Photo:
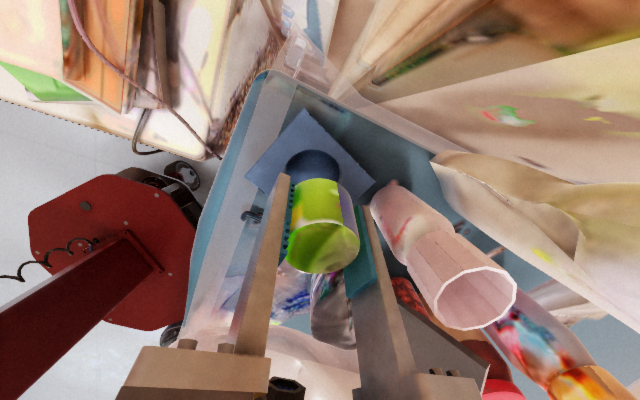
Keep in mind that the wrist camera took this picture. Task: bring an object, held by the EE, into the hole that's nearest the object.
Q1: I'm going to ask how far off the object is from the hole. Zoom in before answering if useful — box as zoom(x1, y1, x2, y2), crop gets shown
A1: zoom(240, 100, 390, 250)
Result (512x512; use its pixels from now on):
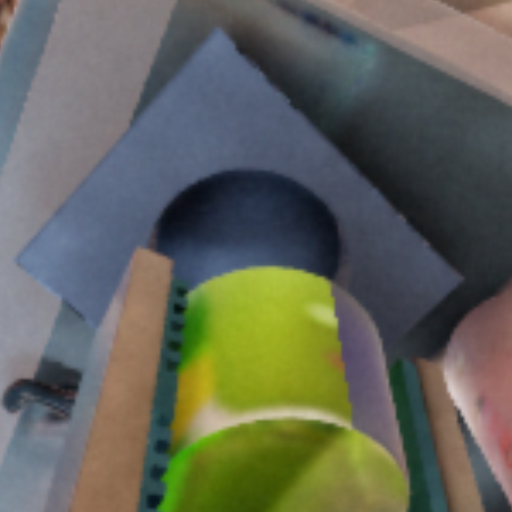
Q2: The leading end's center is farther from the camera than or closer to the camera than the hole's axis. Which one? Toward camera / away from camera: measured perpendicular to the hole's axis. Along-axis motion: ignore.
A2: Farther
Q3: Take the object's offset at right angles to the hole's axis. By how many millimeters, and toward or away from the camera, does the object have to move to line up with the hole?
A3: 7.8 mm toward the camera.
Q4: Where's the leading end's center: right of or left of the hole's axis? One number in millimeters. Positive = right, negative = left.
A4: 3.4
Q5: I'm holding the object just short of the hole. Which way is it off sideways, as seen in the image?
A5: Right.
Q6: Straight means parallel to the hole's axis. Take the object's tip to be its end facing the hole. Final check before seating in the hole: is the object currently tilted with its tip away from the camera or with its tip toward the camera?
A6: It is tilted with its tip 16° toward the camera.
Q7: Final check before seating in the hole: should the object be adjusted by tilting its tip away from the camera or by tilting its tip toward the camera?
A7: It should be adjusted by tilting its tip 16° away from the camera.
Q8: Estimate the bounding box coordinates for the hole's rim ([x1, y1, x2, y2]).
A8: [145, 169, 350, 368]
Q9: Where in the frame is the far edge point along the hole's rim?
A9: [247, 368]
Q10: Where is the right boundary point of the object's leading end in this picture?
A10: [380, 361]
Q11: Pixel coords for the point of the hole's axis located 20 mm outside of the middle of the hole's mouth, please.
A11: [246, 301]
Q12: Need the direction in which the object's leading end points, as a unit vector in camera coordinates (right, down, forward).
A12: [-0.06, -0.59, 0.80]
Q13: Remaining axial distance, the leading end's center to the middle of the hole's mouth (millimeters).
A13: Unclear from this far: probably 26 to 43 mm. A closer look would settle it.
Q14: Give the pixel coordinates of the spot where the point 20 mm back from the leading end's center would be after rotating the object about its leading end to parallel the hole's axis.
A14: [266, 415]
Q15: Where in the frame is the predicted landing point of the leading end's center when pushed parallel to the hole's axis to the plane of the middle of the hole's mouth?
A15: [263, 308]
